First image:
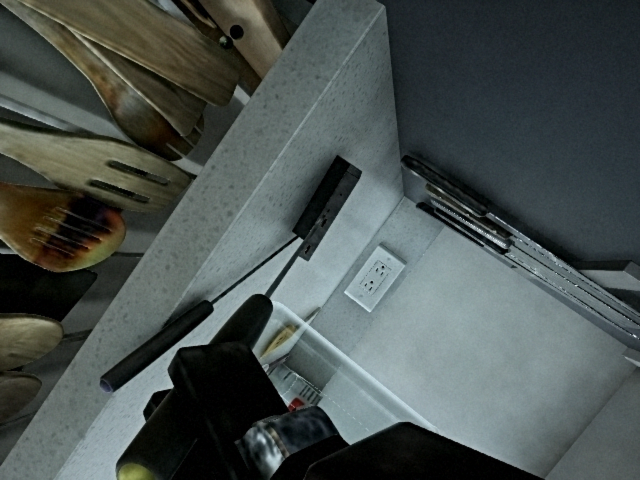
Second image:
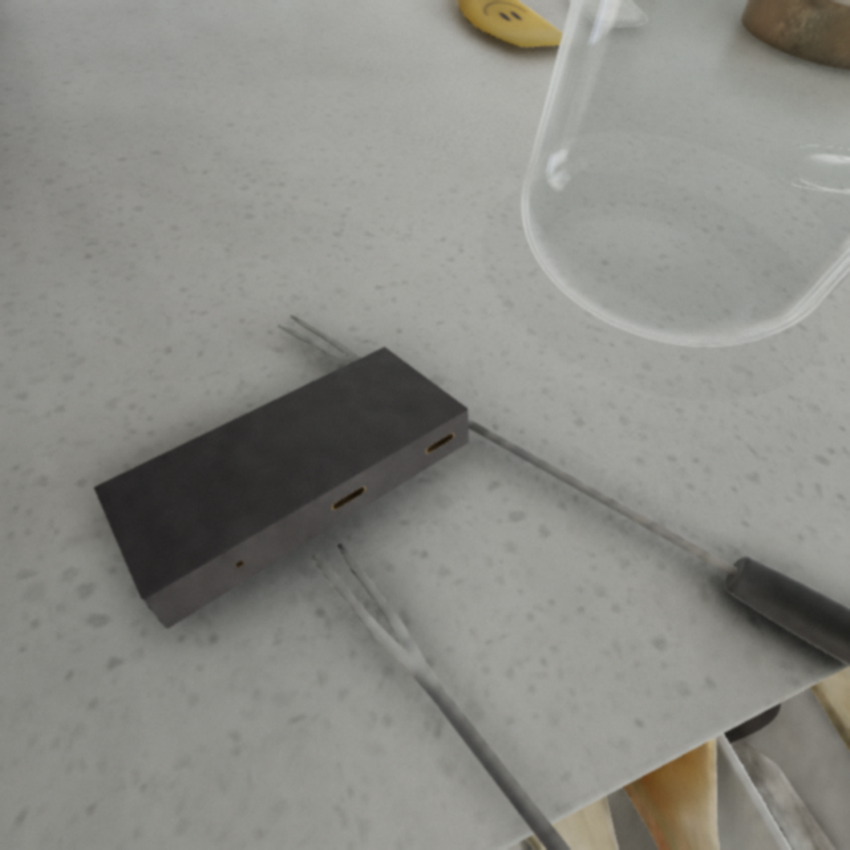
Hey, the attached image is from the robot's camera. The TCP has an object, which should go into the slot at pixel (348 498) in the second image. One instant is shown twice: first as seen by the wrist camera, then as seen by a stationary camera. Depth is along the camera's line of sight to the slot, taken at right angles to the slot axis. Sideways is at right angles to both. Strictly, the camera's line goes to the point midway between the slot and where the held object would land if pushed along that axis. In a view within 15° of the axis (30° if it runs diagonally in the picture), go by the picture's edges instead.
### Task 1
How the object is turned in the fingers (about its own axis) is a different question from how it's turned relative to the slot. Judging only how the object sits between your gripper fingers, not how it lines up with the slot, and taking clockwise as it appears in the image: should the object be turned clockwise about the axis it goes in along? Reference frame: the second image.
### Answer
No
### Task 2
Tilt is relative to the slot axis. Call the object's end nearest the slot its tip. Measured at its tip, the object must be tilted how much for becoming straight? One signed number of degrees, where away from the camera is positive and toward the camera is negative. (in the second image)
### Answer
+2°
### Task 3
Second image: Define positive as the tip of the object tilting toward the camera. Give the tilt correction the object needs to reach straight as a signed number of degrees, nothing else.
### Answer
-2
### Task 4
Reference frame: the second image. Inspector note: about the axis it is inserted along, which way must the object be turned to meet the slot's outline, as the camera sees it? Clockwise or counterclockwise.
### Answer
counterclockwise
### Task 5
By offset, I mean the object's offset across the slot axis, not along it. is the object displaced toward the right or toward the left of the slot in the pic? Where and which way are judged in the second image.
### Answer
toward the left
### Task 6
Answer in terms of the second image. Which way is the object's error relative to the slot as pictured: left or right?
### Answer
Left
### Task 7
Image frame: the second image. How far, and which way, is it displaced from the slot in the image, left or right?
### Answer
10.2 mm left
